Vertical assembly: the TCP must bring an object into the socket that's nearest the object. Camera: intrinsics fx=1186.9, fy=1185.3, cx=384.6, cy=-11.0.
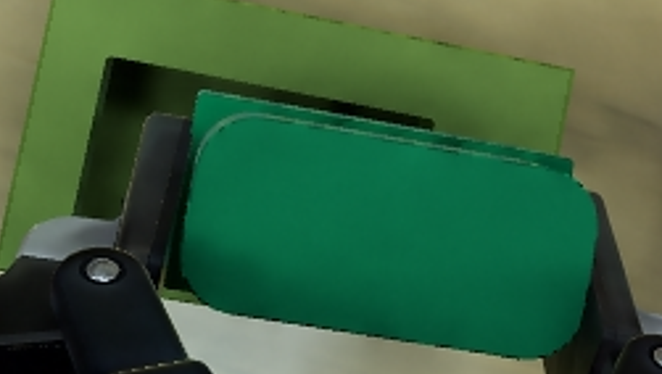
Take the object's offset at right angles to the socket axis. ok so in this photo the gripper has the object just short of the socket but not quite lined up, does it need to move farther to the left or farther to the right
farther to the left
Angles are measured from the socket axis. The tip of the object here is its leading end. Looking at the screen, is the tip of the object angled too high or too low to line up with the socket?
Too low
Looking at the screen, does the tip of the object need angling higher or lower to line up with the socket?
Higher
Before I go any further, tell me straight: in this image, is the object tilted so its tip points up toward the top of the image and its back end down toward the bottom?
No
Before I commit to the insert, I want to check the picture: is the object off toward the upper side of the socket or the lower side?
It's off toward the lower side in the picture.
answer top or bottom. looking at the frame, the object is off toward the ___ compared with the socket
bottom
